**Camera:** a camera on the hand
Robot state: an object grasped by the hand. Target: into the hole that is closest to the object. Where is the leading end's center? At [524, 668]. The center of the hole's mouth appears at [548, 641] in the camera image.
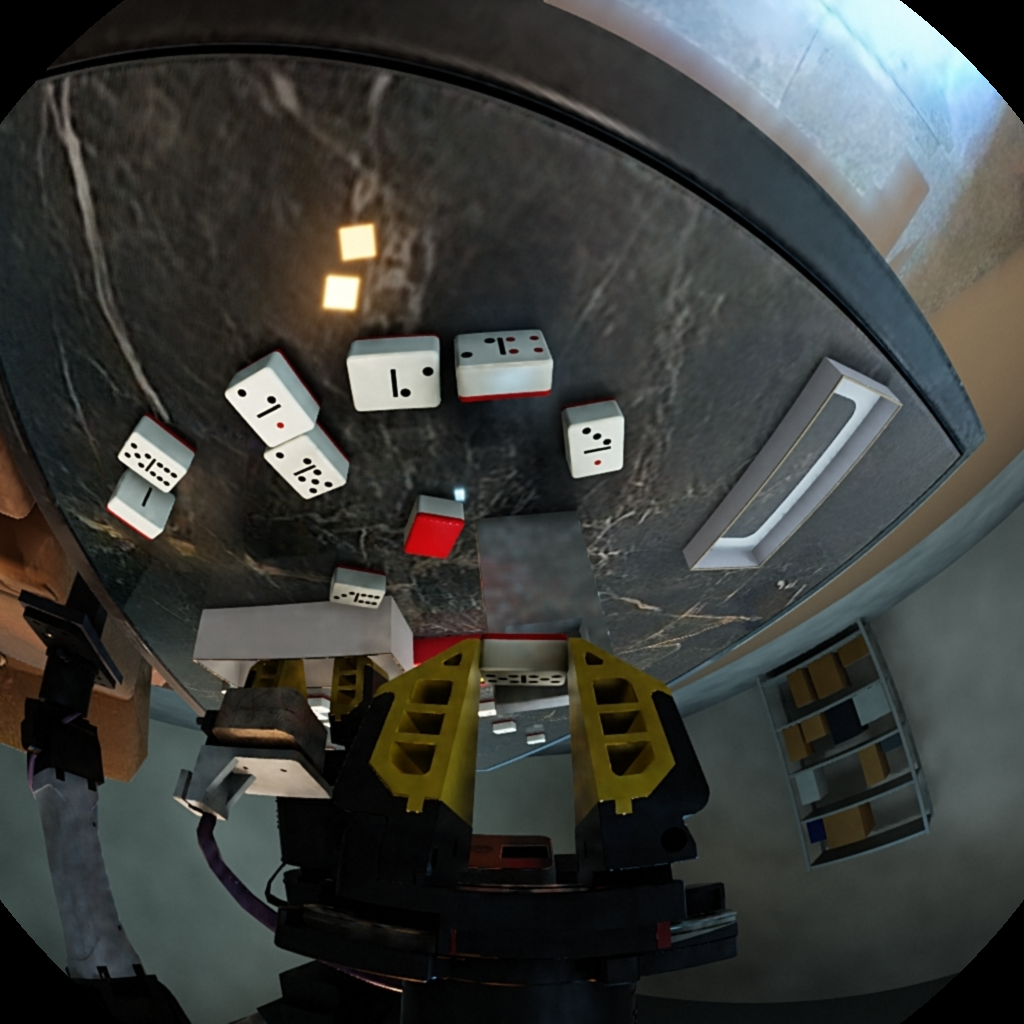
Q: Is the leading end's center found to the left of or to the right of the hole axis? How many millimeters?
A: 6.8 mm left
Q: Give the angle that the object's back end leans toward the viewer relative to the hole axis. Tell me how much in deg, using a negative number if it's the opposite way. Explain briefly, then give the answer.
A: If it were straight, the object would be seen about 19° from end-on
It's seen about 15° from end-on
Its back end leans 19 - 15 = 4° toward the viewer, so its leading end points away from the viewer
So: 4
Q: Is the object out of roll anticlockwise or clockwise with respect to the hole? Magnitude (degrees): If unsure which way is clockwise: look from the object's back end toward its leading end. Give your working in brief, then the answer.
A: Across its leading end, its midline runs from [485, 668] to [563, 668]
Matched to the hole, that would run from [485, 673] to [563, 663]
So it's rolled about 9° clockwise
So: 9° clockwise
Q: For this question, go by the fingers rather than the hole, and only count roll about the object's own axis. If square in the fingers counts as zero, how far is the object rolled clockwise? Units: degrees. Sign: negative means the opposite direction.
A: 1
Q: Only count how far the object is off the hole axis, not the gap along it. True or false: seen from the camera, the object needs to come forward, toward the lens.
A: False
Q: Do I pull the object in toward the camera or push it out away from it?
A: Push it out away from the camera, 17.1 mm.
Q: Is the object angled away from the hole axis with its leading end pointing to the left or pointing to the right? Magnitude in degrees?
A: 3° right
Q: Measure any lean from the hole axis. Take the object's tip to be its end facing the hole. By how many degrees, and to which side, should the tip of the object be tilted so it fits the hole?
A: 3° to the left
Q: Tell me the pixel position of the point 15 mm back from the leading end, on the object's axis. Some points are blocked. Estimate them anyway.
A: [523, 657]
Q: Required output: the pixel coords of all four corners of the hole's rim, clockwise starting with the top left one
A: [504, 626], [584, 617], [593, 656], [510, 667]
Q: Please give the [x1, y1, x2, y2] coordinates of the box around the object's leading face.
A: [484, 651, 563, 686]
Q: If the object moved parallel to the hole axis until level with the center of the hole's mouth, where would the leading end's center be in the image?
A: [523, 677]
